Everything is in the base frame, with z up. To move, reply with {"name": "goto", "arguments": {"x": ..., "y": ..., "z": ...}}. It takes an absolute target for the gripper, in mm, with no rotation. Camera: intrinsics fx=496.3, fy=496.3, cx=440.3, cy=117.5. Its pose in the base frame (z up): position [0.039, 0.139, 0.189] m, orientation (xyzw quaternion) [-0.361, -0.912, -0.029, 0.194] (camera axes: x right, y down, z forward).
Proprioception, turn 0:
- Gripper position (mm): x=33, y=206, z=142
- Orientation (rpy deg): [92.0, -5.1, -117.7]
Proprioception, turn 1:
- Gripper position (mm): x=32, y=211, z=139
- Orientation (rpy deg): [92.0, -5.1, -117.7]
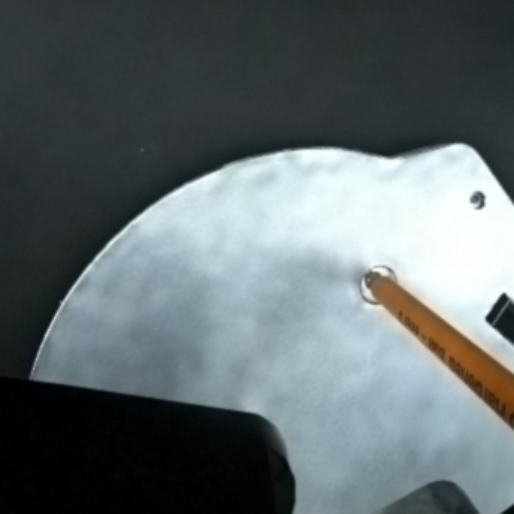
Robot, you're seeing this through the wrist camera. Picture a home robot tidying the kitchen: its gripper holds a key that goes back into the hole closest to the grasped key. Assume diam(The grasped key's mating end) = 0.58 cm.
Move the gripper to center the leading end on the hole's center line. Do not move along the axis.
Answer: {"name": "goto", "arguments": {"x": 32, "y": 215, "z": 139}}
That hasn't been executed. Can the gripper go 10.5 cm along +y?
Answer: {"name": "goto", "arguments": {"x": 32, "y": 316, "z": 139}}
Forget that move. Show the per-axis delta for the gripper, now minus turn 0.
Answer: x=-1, y=5, z=-3
